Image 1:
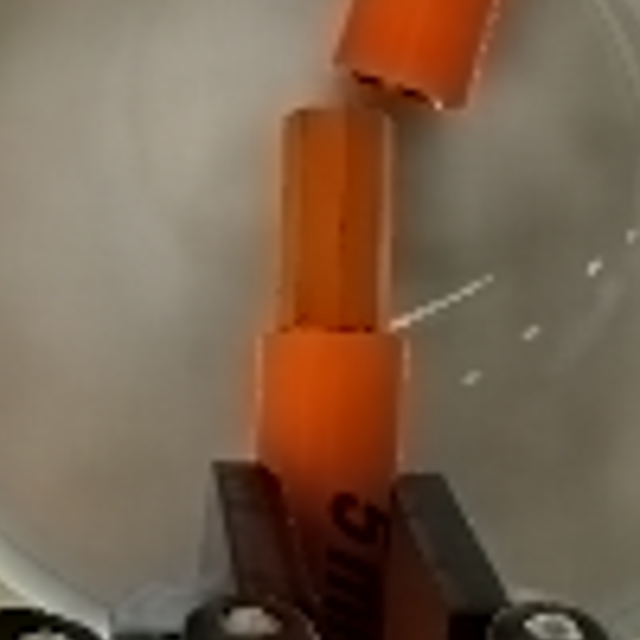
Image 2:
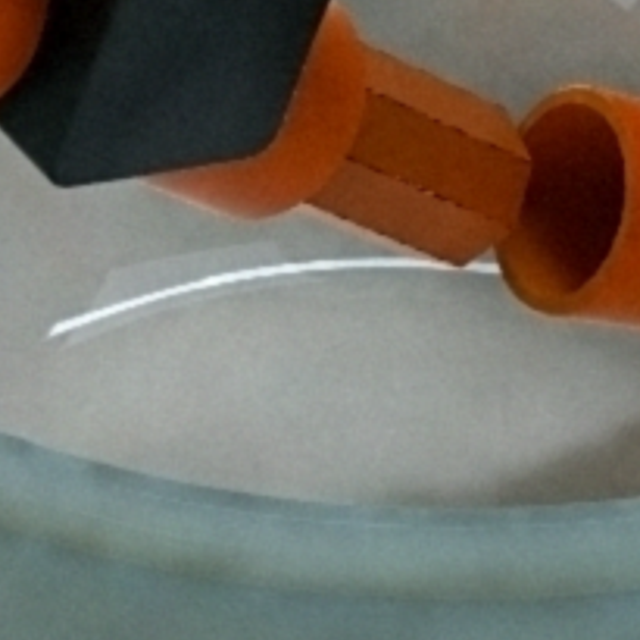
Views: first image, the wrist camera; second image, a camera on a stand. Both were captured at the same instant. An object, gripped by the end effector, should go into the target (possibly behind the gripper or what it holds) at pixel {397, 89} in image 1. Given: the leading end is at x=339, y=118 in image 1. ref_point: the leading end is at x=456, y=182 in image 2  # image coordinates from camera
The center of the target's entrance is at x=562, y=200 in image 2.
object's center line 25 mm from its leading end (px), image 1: x=333, y=321
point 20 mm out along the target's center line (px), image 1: x=349, y=245
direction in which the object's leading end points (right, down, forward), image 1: [0.06, -1.00, 0.06]
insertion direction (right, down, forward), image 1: [0.28, -0.94, -0.20]
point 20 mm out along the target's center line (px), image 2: x=353, y=161
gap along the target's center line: 6 mm
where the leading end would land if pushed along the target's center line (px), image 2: x=513, y=193
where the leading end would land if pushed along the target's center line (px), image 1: x=352, y=75
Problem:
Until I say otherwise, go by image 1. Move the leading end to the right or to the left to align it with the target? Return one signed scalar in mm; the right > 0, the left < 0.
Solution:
6
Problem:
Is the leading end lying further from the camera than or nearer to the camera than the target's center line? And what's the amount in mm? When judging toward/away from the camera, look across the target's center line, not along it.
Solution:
2 mm further
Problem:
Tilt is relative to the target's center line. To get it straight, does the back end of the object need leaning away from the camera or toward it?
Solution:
Away from the camera
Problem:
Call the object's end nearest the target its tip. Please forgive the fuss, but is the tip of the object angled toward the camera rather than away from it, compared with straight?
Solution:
No
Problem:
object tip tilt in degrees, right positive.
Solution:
-15
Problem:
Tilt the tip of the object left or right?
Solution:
Right
